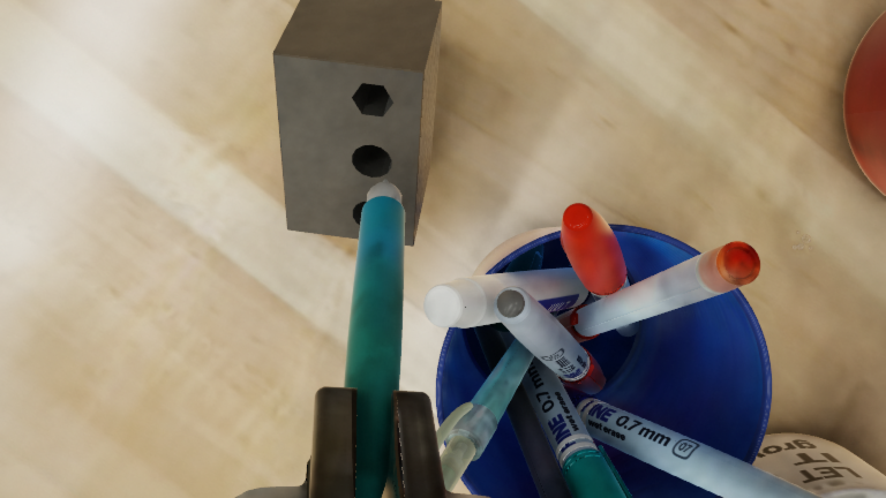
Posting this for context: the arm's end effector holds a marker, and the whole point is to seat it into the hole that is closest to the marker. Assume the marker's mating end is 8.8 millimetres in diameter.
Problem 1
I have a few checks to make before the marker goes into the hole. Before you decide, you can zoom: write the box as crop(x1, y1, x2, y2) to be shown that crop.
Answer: crop(310, 150, 490, 330)
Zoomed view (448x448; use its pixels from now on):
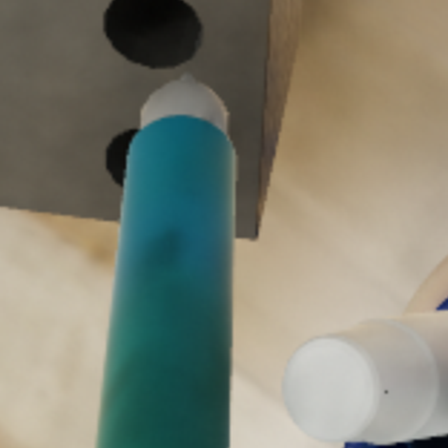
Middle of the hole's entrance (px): (153, 28)
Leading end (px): (187, 76)
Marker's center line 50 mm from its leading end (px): (166, 399)
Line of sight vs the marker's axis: 33 degrees
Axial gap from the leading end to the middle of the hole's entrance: 5 mm
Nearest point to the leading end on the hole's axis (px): (144, 59)
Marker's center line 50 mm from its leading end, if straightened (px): (91, 437)
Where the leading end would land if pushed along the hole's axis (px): (195, 45)

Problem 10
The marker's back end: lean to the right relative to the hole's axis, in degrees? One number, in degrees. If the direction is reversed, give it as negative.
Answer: 6

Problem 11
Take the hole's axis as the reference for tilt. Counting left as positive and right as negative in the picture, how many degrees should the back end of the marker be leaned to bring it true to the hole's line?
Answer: 6°

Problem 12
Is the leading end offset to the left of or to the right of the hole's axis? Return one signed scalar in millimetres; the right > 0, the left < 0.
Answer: 5

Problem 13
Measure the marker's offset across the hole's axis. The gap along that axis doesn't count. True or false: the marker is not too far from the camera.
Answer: False

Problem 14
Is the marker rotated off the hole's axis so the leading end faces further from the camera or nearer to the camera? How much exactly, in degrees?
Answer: Further, 8 degrees

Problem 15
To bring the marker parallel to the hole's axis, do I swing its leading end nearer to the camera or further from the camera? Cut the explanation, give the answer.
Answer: Nearer
